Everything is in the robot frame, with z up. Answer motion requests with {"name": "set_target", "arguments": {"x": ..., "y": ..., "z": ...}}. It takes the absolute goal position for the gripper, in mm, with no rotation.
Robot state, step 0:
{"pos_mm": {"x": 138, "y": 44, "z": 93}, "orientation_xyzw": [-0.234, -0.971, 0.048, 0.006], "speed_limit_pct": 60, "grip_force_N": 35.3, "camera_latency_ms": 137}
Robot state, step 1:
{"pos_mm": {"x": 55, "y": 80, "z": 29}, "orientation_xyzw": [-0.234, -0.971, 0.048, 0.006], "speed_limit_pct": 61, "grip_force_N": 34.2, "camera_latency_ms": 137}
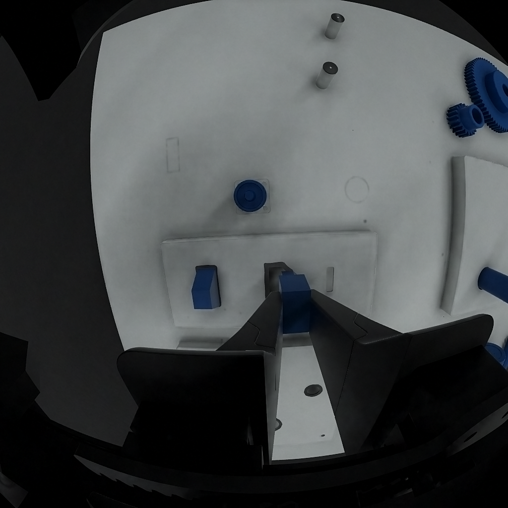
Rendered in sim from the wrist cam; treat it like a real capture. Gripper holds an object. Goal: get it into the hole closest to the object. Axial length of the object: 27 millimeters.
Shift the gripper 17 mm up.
{"name": "set_target", "arguments": {"x": 55, "y": 80, "z": 46}}
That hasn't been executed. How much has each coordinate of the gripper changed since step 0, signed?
{"x": -83, "y": 36, "z": -64}
